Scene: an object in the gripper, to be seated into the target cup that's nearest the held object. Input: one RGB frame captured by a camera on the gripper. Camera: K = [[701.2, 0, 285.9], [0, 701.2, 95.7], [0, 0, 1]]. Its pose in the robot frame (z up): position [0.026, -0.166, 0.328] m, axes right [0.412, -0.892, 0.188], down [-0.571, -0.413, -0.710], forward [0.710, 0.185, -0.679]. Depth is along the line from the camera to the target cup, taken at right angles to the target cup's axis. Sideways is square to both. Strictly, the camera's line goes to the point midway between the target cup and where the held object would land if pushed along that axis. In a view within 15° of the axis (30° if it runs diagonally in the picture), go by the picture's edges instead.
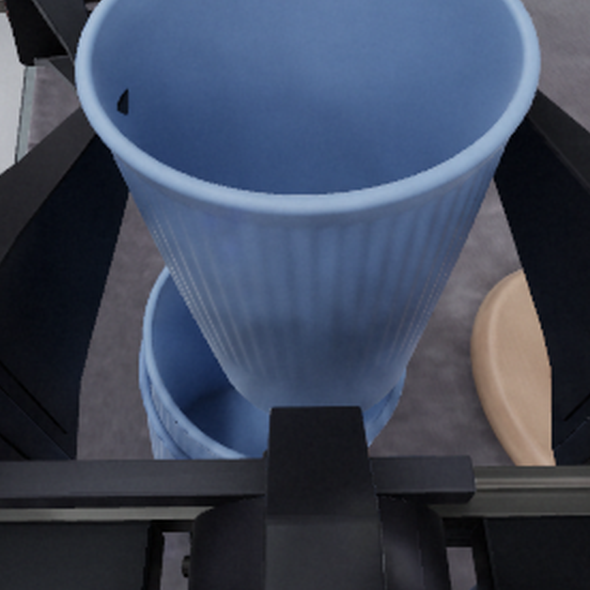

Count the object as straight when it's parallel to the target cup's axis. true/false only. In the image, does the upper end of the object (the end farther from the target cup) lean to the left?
true
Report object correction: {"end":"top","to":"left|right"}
{"end":"top","to":"right"}
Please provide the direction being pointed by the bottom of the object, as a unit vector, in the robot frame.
[0.08, -0.21, -0.97]
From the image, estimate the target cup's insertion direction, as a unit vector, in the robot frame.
[0.00, 0.00, -1.00]
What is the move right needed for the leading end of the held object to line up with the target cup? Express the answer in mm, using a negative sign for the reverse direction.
-9.2
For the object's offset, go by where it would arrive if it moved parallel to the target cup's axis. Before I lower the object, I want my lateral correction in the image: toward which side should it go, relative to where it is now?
The left.
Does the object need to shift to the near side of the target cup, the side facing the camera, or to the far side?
far
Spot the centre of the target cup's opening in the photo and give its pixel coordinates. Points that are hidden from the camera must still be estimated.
x=279, y=327
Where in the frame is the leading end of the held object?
x=313, y=326
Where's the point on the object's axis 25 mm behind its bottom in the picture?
x=311, y=277
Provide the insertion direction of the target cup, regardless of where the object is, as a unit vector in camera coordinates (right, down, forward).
[-0.19, 0.71, 0.68]
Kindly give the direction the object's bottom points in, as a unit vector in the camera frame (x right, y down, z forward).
[0.04, 0.73, 0.68]
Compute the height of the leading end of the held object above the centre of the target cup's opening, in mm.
17.6
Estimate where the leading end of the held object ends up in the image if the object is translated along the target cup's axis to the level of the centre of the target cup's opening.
x=300, y=354
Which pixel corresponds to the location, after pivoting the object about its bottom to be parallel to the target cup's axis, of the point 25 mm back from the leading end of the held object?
x=333, y=280
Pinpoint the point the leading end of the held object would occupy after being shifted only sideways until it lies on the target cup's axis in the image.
x=289, y=298
